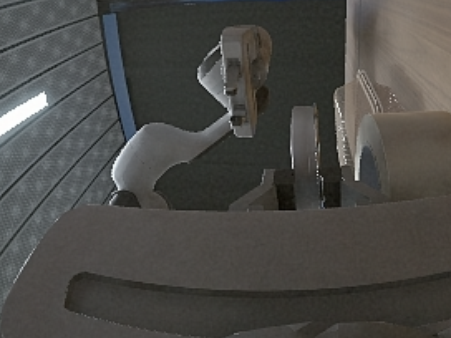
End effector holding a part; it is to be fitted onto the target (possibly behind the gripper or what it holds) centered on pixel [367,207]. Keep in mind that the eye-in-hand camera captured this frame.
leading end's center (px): (319, 173)
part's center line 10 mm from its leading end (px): (303, 174)
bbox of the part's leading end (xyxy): [315, 103, 324, 244]
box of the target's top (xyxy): [354, 113, 390, 299]
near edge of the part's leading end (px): (322, 168)
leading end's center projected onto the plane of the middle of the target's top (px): (366, 171)
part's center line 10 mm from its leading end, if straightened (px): (303, 174)

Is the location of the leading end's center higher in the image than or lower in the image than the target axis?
higher

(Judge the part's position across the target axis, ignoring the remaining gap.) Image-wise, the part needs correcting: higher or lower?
Lower

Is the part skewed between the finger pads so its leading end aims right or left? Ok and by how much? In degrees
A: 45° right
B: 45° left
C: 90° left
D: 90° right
D
